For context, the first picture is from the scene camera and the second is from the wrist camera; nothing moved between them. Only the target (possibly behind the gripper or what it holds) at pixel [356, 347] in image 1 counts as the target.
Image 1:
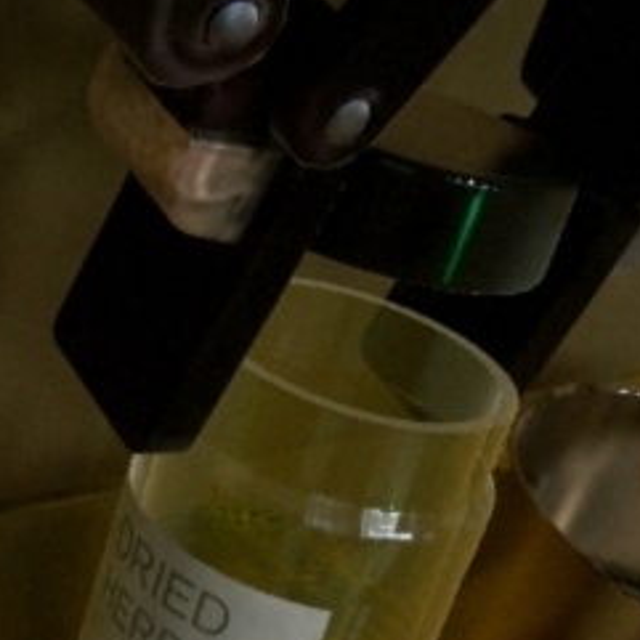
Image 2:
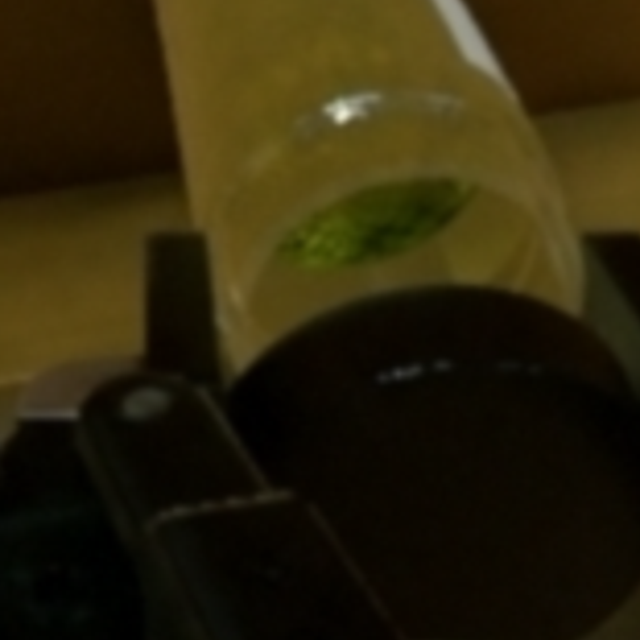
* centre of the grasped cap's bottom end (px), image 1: (356, 211)
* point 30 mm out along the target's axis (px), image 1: (445, 96)
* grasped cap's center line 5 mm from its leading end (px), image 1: (371, 170)
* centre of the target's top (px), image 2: (405, 313)
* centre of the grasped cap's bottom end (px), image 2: (419, 454)
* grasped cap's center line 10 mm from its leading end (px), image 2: (439, 527)
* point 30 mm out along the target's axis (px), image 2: (477, 519)
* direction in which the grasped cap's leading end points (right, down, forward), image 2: [-0.04, -0.55, 0.83]
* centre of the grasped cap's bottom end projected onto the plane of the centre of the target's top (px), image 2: (391, 369)
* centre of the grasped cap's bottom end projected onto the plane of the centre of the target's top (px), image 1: (320, 317)
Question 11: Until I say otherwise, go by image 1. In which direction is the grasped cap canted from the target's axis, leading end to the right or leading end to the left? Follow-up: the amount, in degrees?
left, 1 degree
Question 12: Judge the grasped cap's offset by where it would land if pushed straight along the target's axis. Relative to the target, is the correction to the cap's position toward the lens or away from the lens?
Toward the lens
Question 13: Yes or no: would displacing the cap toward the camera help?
Yes
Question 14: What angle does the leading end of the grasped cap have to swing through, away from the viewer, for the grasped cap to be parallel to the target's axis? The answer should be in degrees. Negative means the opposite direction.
2
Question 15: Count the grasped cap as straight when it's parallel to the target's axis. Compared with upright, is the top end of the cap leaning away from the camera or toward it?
away
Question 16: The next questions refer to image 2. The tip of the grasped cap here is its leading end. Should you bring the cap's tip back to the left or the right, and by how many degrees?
The left, 2°
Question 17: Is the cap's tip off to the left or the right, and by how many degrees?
The right, 2°
